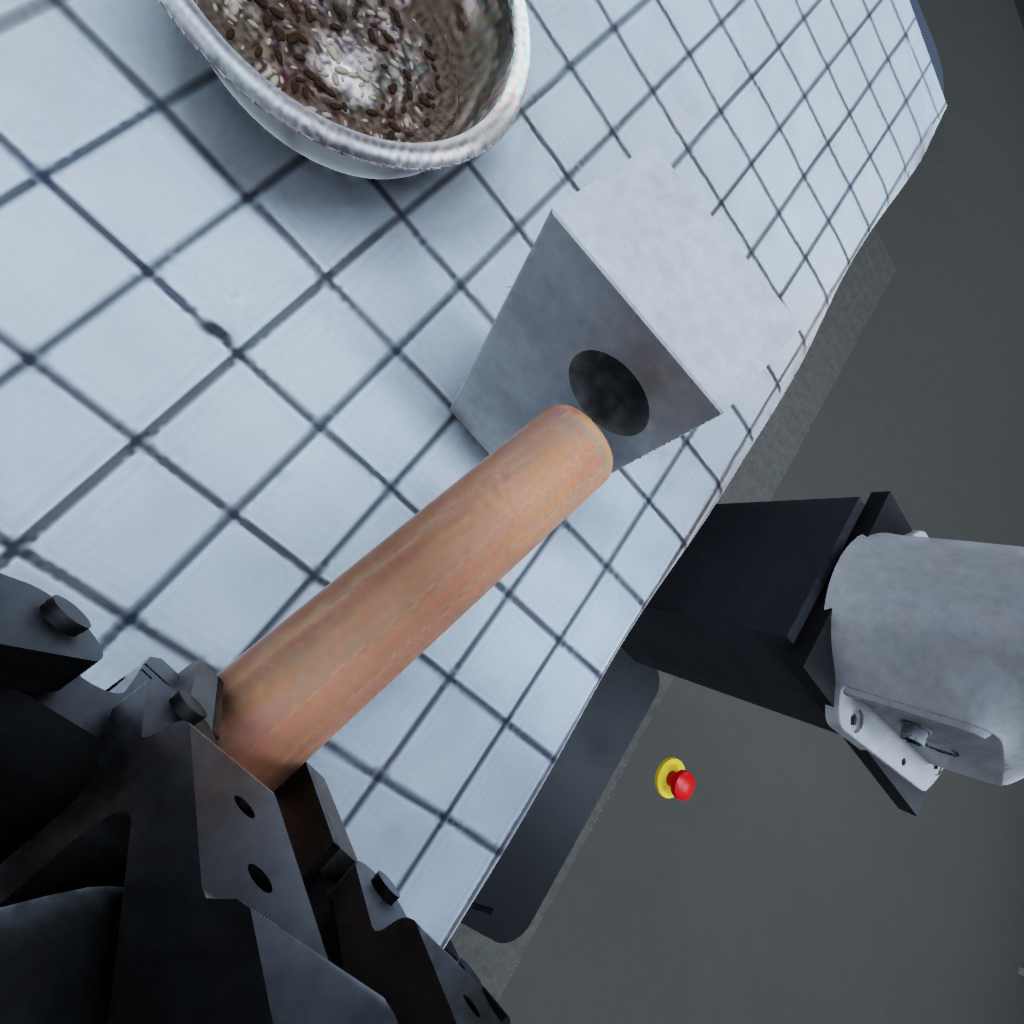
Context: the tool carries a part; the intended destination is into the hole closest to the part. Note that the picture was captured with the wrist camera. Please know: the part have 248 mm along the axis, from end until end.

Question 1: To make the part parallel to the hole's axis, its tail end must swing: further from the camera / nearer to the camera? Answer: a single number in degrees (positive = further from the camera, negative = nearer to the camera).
-2
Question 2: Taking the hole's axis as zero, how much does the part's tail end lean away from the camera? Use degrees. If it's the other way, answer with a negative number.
2
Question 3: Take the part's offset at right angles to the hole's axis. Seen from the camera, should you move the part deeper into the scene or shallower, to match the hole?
Shallower
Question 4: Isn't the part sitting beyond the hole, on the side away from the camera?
Yes
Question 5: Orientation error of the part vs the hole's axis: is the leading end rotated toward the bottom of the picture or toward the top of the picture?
Down
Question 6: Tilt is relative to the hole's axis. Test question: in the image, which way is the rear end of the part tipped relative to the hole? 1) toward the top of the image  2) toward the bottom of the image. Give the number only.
1
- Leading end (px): (582, 438)
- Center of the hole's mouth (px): (607, 395)
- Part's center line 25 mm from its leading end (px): (523, 490)
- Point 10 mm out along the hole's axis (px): (586, 413)
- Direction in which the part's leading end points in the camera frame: [0.71, -0.62, 0.34]
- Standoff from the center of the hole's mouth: 15.3 mm
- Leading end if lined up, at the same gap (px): (575, 424)
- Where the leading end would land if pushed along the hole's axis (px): (613, 409)
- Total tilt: 3°
